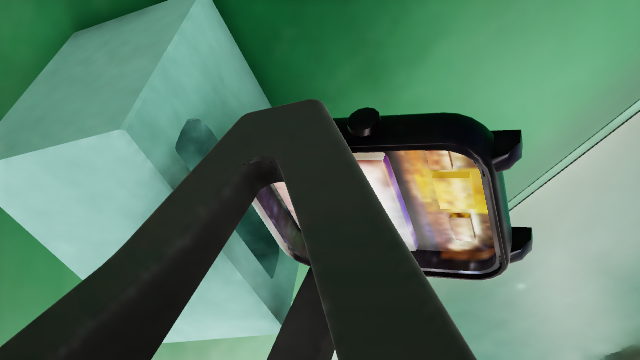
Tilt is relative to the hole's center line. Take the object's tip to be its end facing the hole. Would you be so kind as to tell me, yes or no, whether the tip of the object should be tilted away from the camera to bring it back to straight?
No

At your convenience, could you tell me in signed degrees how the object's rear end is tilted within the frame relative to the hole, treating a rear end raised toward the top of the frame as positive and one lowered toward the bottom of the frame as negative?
-9°

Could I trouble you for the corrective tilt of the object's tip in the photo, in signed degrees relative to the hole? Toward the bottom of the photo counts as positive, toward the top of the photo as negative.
+9°

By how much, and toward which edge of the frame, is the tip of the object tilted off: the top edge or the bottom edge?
9° toward the top edge

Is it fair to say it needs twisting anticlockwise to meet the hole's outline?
No

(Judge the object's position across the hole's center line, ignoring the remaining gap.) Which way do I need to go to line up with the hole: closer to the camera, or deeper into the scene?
Closer to the camera.

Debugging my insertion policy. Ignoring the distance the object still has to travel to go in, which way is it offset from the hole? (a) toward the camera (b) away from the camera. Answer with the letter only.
b

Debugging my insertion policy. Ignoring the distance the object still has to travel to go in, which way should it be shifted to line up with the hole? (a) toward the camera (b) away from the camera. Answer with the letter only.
a
